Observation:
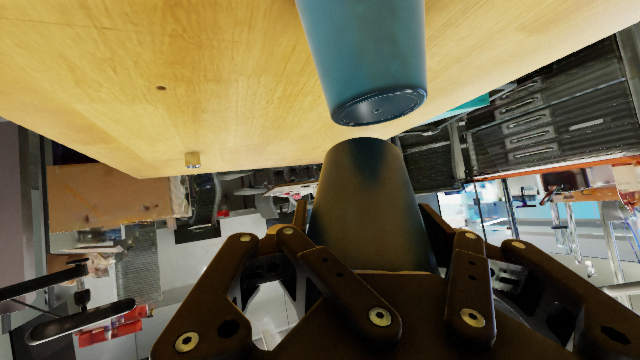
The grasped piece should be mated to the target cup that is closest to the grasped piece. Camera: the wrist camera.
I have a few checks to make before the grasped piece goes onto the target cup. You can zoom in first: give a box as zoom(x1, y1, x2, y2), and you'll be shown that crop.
zoom(280, 30, 520, 270)
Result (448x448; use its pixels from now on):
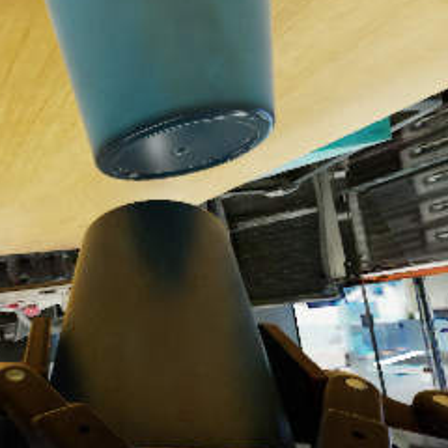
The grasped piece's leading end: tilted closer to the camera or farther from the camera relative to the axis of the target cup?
Farther
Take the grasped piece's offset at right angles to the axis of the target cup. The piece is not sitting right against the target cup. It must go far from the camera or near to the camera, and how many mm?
Near to the camera, by 33.6 mm.
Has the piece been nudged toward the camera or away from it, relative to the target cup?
Away from it
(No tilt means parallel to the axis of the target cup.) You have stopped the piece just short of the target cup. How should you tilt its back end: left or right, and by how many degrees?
Right, 5°
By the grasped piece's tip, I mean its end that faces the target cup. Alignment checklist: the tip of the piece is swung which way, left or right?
right
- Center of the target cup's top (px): [182, 153]
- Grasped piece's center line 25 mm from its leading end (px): [154, 300]
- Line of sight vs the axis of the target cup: 73°
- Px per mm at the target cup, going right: 3.3
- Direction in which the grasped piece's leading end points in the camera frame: [0.06, -0.86, 0.50]
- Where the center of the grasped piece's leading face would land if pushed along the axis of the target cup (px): [144, 189]
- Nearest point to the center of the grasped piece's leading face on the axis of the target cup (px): [194, 220]
